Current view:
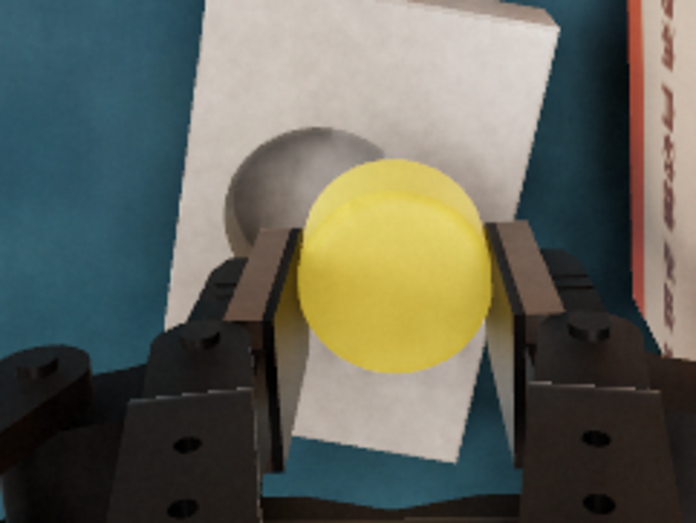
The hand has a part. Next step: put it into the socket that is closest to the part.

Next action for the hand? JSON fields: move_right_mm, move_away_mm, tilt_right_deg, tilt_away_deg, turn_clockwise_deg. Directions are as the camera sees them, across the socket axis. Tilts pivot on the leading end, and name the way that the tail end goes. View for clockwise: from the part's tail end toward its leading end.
{"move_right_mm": -13.4, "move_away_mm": 1.2, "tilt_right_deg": 0, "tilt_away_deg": 3, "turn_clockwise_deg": 0}

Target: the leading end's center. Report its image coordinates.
(393, 245)

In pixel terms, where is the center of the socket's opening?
(319, 219)

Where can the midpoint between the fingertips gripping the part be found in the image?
(396, 296)

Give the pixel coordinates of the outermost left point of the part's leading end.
(303, 239)

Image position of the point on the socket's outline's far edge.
(314, 306)

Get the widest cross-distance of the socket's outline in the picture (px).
194

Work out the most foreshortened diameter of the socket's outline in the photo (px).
178

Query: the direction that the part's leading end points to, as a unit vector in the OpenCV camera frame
[0.04, -0.23, 0.97]

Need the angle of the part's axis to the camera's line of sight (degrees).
22
